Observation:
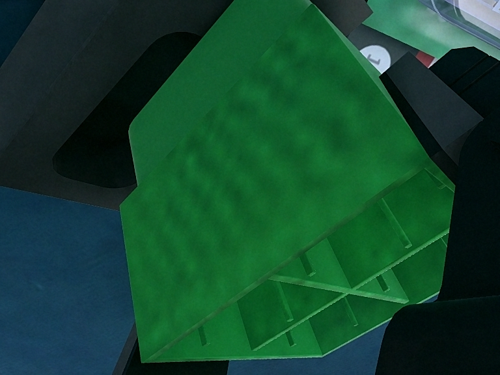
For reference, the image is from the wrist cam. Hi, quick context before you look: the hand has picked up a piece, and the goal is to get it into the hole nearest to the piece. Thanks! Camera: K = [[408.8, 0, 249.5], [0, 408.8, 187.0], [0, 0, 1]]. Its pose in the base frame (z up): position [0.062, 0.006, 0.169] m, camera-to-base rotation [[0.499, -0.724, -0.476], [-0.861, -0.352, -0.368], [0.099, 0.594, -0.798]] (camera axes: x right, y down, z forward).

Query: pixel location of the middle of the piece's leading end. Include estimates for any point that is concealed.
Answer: (223, 85)
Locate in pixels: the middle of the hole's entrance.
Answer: (145, 123)
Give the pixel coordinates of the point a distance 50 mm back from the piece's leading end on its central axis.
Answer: (290, 245)
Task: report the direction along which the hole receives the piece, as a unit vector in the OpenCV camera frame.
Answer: [-0.31, -0.81, 0.50]
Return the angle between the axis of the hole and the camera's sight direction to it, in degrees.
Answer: 48°
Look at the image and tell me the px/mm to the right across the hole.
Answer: 3.6
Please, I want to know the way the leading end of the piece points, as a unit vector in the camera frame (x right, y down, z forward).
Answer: [-0.29, -0.76, 0.58]
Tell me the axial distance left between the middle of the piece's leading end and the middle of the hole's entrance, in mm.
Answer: 2.5 mm
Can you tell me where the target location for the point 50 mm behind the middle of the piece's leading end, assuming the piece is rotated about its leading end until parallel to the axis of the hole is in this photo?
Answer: (291, 255)
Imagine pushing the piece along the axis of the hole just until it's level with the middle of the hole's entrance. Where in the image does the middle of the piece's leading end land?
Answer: (221, 79)
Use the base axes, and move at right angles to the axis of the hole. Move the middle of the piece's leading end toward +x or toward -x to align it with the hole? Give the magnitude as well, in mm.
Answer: -x, 21.0 mm
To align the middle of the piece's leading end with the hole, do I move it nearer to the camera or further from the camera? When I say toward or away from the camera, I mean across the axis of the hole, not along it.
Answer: Further
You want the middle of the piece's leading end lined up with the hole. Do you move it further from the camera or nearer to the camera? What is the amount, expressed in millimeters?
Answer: Further, 8.2 mm
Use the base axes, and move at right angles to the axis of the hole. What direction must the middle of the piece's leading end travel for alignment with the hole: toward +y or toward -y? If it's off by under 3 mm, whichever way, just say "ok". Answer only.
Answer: +y
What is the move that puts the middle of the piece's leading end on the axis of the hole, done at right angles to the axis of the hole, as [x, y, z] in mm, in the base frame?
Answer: [-21.0, 12.7, 0.6]
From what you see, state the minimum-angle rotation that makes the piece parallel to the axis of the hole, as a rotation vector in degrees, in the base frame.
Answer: [4, -4, -1]
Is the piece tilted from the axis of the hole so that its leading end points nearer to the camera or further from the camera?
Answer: Further
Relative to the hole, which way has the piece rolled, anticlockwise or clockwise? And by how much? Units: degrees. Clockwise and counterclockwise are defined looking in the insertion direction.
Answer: Anticlockwise, 2°
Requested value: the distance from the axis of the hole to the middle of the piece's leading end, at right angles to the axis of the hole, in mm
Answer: 24.6 mm
